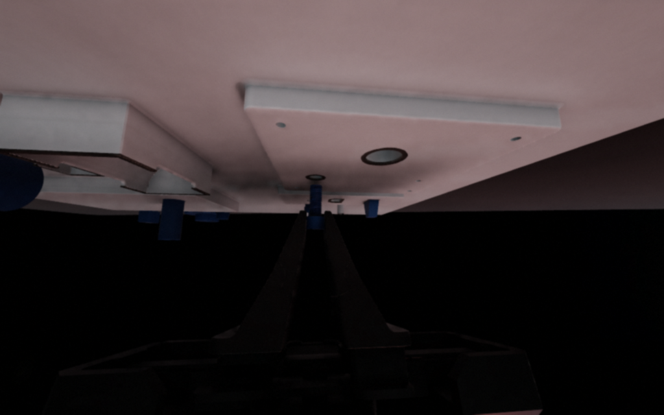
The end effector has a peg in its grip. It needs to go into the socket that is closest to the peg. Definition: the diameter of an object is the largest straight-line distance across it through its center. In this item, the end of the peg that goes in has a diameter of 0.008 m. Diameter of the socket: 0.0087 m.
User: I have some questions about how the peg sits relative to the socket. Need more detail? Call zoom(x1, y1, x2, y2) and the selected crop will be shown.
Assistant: zoom(260, 150, 360, 250)
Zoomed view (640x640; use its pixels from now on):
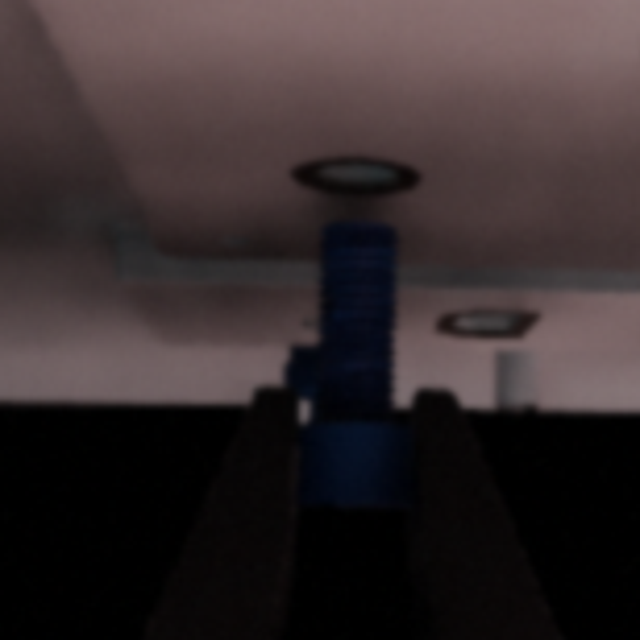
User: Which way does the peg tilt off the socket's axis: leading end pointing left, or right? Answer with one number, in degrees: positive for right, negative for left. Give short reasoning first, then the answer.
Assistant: Leading end at (359, 230)
20 mm back along its center line: (355, 424)
If it were straight, that would be at (356, 424)
The difference has a component of 1.3 px left
At about 10.03 px/mm, that's 1.3 / 10.03 = 0.1 mm
Its back end leans asin(0.1 / 20) = 0° that way
So: 0
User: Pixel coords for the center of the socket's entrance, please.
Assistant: (356, 177)
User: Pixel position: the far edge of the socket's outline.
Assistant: (356, 189)
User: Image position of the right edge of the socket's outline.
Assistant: (401, 178)
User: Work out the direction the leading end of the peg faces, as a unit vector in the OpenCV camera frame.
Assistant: [0.01, -0.99, 0.12]
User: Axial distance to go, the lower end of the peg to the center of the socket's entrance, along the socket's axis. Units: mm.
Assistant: 4.7 mm
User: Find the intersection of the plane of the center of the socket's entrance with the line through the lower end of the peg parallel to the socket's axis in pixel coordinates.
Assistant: (360, 186)
